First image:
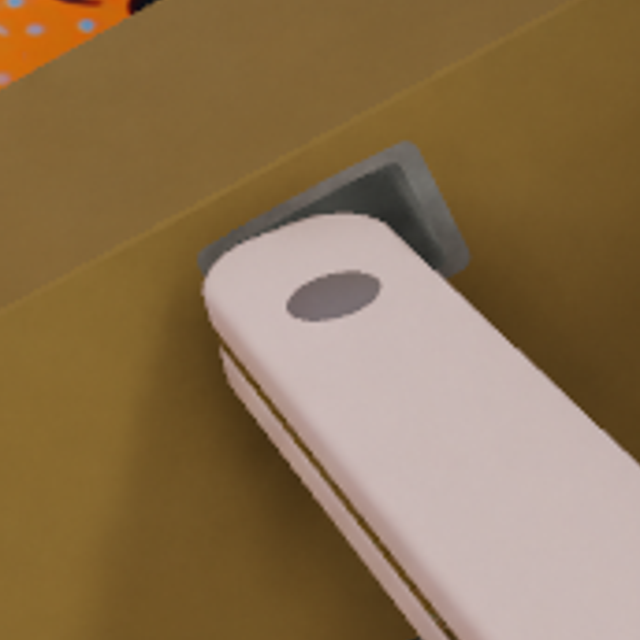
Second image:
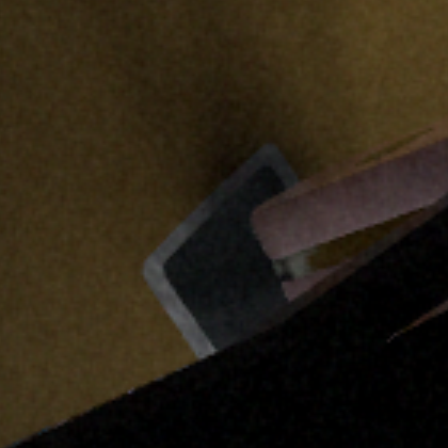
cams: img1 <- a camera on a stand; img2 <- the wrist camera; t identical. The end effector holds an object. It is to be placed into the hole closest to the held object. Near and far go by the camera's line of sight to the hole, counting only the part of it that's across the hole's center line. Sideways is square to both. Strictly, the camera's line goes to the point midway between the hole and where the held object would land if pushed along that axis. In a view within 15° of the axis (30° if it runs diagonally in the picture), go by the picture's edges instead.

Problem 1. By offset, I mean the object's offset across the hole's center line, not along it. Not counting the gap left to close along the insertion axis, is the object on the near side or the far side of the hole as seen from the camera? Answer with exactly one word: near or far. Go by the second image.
far

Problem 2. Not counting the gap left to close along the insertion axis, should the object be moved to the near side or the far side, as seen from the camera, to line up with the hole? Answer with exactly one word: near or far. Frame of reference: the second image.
near

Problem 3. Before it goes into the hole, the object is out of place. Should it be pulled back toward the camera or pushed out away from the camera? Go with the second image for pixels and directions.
Pulled back

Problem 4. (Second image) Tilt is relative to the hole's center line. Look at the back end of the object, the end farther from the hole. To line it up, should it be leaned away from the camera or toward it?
Away

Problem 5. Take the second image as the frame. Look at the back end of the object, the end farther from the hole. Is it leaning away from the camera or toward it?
Toward it

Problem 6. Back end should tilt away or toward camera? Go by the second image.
away

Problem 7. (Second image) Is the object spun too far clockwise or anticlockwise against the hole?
clockwise

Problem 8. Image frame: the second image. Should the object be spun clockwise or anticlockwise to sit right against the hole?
anticlockwise

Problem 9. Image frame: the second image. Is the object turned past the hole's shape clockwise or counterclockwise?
clockwise
